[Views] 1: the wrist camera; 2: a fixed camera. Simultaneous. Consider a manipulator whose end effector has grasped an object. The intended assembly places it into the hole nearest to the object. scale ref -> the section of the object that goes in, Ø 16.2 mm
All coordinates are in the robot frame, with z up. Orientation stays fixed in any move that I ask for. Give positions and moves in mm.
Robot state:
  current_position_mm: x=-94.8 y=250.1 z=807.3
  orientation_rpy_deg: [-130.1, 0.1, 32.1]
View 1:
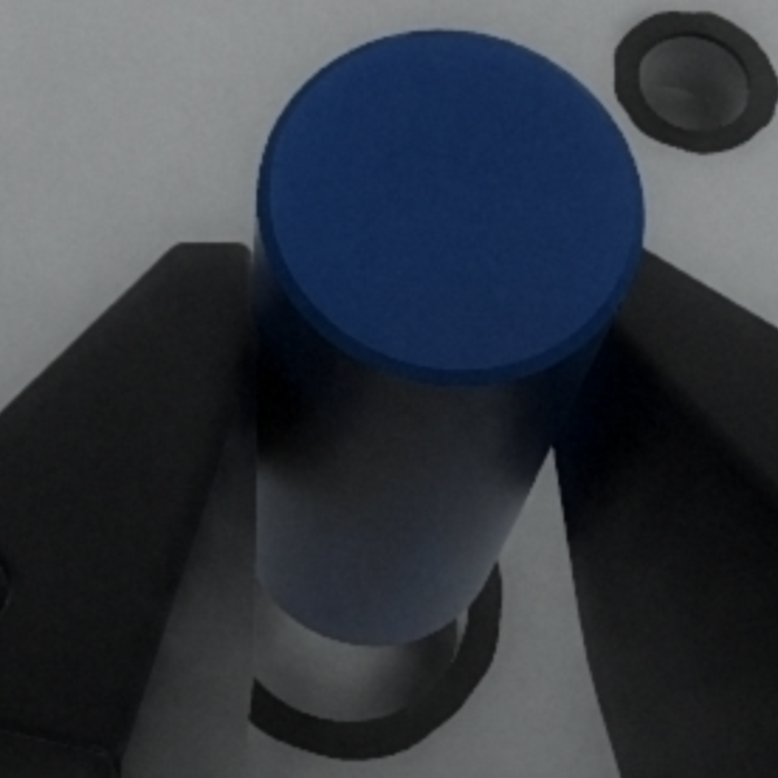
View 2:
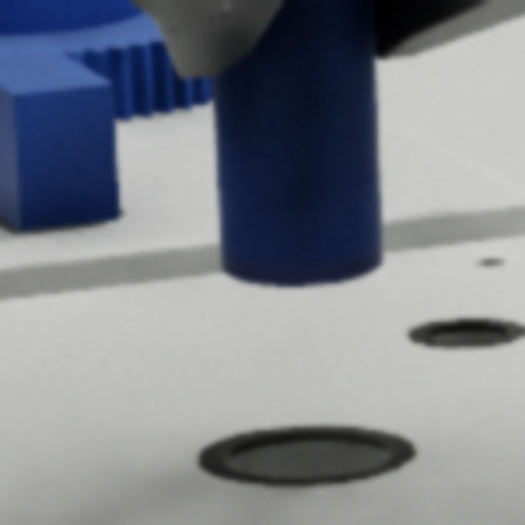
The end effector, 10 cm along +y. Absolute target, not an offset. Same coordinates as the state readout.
x=-94.8 y=350.1 z=807.3
